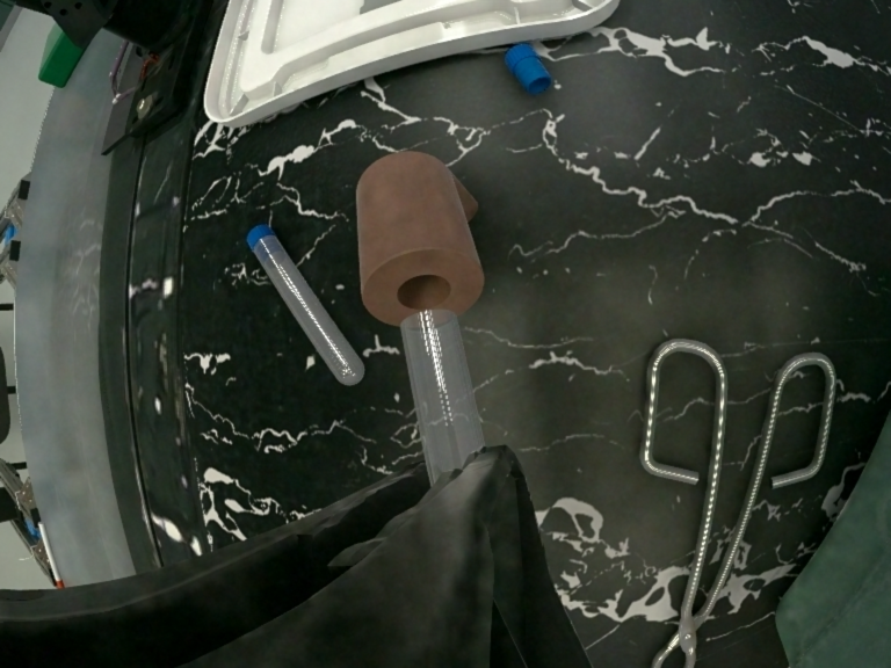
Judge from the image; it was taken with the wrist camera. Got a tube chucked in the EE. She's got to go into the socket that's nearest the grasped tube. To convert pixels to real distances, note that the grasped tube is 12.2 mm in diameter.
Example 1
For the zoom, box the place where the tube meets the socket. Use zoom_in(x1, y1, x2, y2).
zoom_in(280, 220, 630, 570)
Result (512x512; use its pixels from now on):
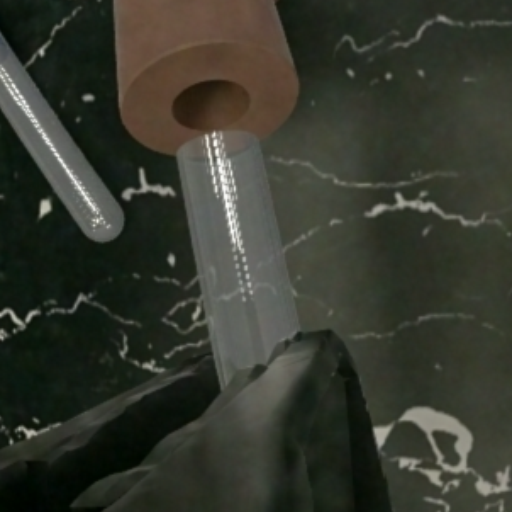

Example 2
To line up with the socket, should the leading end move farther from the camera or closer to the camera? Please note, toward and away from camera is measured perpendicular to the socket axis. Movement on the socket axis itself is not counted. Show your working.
Leading end at x=217, y=148, socket at x=211, y=106
Gap along the axis ≈ 11.4 mm
Pushed straight in, it lands at x=206, y=89
Its miss has a component of 17.7 px closer to the camera
Scale that way ≈ 3.93 px/mm
Offset = 17.7 / 3.93 = 4.5 mm
Answer: farther

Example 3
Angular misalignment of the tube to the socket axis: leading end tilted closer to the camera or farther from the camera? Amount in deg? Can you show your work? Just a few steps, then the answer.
If it were straight, the tube would be seen about 56° from end-on
It's seen about 68° from end-on
Its rear end leans 68 - 56 = 12° farther from the camera, so its leading end points closer to the camera
Answer: 12° closer

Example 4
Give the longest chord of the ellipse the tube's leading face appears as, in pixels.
83

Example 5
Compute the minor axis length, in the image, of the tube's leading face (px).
31

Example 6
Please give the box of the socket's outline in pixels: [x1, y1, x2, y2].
[171, 79, 250, 130]

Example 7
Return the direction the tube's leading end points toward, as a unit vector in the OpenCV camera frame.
[-0.20, -0.92, 0.33]

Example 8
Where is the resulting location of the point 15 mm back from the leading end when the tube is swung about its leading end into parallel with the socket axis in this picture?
x=234, y=240

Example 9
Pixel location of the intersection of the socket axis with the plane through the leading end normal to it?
x=221, y=164
